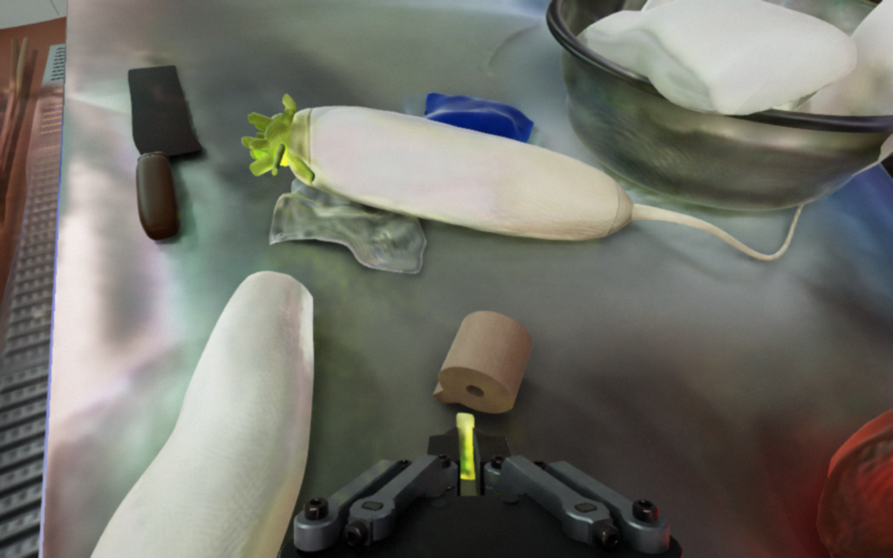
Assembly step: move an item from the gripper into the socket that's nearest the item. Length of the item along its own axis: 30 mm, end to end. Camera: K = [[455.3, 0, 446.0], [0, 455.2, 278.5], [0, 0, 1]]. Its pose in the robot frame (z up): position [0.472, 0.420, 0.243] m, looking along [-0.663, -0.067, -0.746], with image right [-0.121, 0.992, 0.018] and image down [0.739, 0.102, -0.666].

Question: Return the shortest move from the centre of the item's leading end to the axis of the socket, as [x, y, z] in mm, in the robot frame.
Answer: [0.0, 0.1, -6.3]
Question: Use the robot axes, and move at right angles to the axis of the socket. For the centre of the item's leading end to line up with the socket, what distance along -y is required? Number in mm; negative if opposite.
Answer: -0.1
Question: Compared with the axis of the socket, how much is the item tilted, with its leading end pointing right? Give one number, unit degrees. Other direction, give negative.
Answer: -23
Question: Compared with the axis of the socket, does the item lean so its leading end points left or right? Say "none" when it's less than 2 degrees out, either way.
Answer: Left
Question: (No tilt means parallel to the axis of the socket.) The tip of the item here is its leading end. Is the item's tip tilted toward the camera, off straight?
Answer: Yes.
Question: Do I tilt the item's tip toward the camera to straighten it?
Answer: No.
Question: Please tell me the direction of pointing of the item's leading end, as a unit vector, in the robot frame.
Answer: [-0.97, -0.12, 0.22]
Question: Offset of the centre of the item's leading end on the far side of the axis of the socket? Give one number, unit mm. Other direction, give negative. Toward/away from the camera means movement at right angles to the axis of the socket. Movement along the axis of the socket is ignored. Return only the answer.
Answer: -6.3
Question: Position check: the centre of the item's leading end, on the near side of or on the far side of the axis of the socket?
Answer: Near side
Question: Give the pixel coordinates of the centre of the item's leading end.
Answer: (464, 412)
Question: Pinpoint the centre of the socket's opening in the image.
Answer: (475, 391)
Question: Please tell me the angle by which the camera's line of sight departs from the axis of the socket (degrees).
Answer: 62 degrees
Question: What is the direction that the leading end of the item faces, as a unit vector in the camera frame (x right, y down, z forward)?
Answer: [0.00, -0.87, 0.49]
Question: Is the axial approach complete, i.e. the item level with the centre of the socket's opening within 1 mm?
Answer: No
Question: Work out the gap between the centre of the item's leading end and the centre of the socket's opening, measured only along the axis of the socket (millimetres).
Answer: 16.2 mm
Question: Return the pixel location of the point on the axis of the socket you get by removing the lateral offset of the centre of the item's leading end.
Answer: (464, 418)
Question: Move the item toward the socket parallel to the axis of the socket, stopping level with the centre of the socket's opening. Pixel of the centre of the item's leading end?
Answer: (475, 385)
